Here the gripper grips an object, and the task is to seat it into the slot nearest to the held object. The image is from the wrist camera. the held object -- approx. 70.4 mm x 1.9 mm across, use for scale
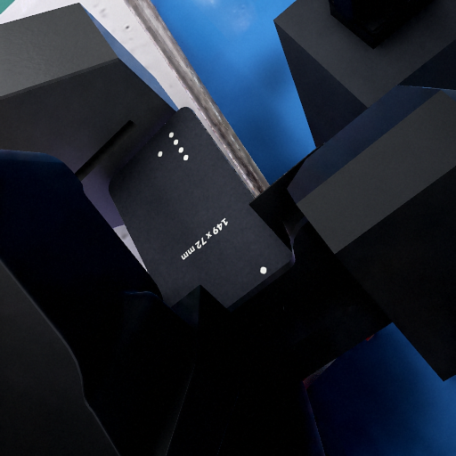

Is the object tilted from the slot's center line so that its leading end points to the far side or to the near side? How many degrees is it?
1° to the near side

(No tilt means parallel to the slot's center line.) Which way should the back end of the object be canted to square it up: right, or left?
It should be canted right.

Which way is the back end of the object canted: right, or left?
It's canted left.

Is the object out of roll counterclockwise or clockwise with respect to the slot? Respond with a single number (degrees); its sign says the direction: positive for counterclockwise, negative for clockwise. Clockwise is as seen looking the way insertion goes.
6

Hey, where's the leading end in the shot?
(144, 145)

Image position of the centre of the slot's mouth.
(86, 169)

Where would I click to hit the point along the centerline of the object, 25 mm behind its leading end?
(162, 176)

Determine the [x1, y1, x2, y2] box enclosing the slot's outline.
[35, 119, 138, 214]

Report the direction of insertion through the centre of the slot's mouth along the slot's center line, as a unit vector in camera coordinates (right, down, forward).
[-0.52, -0.75, 0.42]

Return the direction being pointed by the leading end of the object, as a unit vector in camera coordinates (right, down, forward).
[-0.49, -0.77, 0.42]

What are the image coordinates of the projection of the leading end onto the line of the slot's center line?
(87, 171)

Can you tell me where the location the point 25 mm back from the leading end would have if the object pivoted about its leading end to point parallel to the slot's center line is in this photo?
(163, 175)
